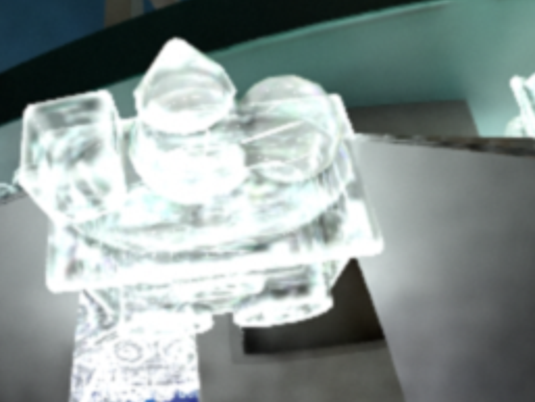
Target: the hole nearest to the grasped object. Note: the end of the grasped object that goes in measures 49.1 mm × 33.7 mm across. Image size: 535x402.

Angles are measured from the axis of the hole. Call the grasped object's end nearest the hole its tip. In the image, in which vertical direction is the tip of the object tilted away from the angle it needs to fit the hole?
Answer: Down
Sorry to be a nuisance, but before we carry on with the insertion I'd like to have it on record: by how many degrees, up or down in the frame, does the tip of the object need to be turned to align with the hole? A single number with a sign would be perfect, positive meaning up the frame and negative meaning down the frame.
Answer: +4°
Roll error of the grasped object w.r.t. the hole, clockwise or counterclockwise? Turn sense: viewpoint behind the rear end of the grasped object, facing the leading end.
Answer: Counterclockwise
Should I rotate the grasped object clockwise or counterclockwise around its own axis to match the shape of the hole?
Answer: Clockwise
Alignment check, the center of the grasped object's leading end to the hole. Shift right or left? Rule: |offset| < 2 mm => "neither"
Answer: Right
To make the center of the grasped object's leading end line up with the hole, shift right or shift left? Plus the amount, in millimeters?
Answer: Right, 30 mm
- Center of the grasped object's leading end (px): (218, 269)
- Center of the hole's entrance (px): (324, 285)
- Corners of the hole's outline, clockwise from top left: (231, 237), (393, 217), (415, 334), (243, 357)
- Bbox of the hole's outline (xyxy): [231, 217, 415, 357]
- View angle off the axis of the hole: 15 degrees
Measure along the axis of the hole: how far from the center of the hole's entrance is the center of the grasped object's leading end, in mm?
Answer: Can't tell exactly from nearly end-on: roughly 11 to 27 mm. A side view would help.
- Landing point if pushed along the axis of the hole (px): (224, 288)
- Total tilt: 4 degrees
